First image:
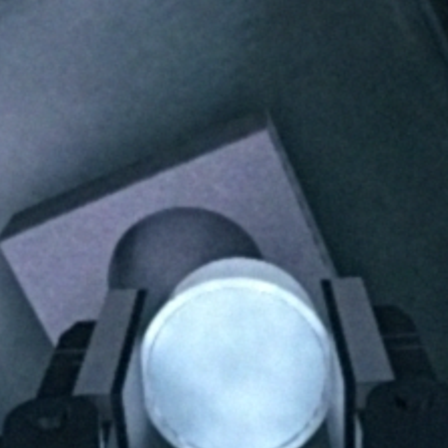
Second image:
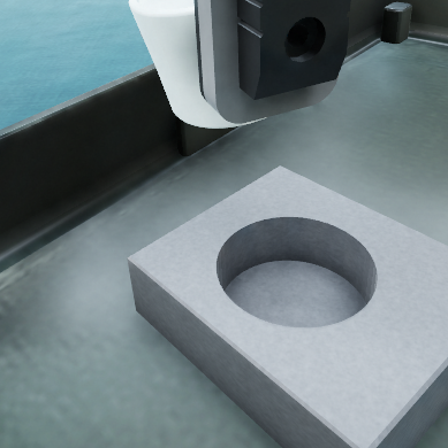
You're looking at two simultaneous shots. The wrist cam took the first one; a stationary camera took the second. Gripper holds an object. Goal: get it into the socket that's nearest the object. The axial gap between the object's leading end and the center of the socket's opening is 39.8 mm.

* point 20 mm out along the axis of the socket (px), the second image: [296, 191]
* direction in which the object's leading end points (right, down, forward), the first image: [0.05, -0.20, 0.98]
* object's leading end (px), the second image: [238, 88]
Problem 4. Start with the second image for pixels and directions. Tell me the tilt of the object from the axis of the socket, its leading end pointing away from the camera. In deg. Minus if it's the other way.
6
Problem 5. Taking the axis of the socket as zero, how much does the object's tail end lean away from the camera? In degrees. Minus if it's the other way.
-6
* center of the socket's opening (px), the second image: [294, 265]
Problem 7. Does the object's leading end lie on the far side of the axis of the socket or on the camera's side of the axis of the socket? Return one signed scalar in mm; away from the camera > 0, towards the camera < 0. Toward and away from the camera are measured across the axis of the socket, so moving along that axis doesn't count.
7
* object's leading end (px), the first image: [239, 335]
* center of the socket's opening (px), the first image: [186, 282]
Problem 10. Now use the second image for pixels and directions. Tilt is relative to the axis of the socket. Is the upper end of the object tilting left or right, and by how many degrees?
Left, 11 degrees
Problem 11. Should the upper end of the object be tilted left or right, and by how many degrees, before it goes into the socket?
Right, 11 degrees
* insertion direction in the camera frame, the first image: [0.04, -0.40, 0.91]
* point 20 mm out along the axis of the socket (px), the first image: [181, 323]
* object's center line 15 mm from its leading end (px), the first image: [237, 359]
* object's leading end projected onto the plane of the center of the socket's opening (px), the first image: [240, 250]
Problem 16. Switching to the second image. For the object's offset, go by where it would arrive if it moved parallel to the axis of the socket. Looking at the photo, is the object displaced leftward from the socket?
Yes
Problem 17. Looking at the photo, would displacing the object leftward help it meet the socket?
No
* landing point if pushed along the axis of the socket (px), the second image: [242, 241]
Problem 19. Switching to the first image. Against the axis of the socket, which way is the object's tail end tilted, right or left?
left
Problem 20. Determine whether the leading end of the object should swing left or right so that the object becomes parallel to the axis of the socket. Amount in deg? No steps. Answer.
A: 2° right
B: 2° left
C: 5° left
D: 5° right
B
